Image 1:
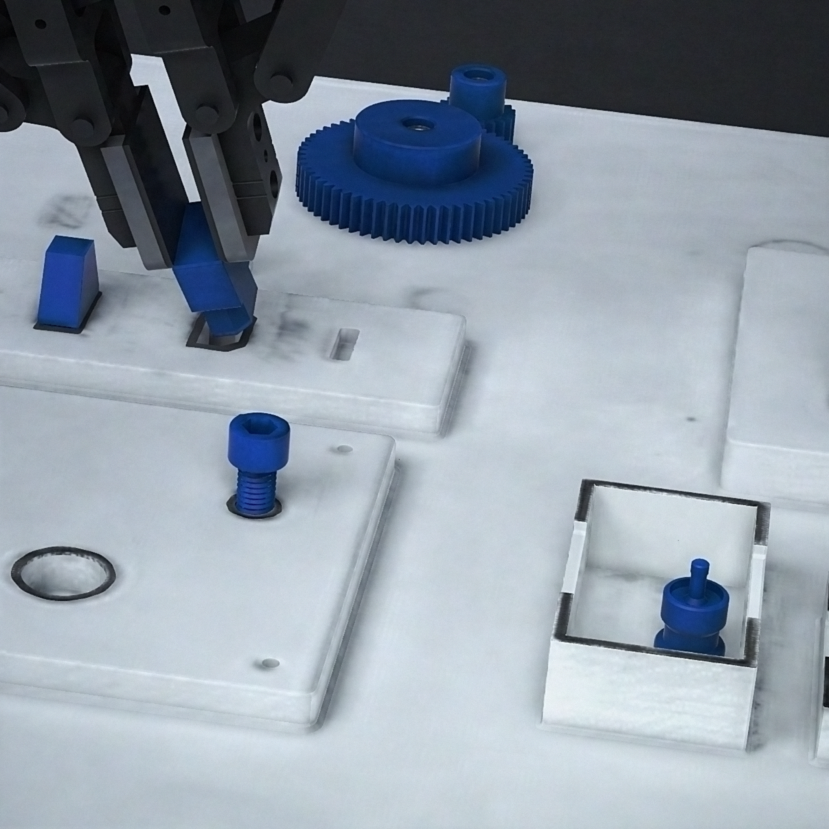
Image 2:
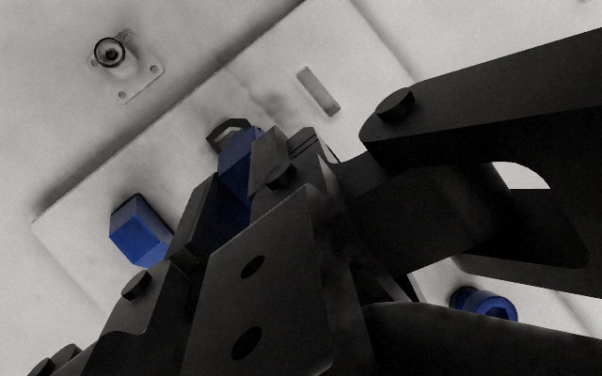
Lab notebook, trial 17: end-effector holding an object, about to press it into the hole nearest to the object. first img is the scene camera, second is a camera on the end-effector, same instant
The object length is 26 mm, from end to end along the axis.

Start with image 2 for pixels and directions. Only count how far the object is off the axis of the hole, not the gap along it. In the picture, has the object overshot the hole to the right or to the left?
It has overshot to the right.
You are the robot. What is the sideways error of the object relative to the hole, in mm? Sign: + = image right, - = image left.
+5 mm
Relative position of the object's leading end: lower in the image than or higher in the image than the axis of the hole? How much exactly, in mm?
0 mm
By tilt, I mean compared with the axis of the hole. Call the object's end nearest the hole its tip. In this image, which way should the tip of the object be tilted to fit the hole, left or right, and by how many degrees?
Right, 2 degrees
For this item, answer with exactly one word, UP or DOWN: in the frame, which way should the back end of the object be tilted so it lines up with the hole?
UP
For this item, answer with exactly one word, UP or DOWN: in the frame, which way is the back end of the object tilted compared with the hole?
DOWN
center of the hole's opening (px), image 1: [222, 328]
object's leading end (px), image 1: [236, 307]
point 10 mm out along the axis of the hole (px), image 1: [224, 290]
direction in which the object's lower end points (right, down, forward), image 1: [0.26, 0.65, 0.72]
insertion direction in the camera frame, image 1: [-0.07, 0.88, 0.46]
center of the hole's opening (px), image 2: [245, 153]
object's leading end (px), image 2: [261, 151]
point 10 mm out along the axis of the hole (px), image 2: [244, 150]
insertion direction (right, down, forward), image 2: [-0.09, 0.00, 1.00]
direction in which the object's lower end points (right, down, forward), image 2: [-0.11, -0.47, 0.88]
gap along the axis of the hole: 7 mm
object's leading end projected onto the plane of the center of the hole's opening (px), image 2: [260, 153]
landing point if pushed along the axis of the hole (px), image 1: [235, 335]
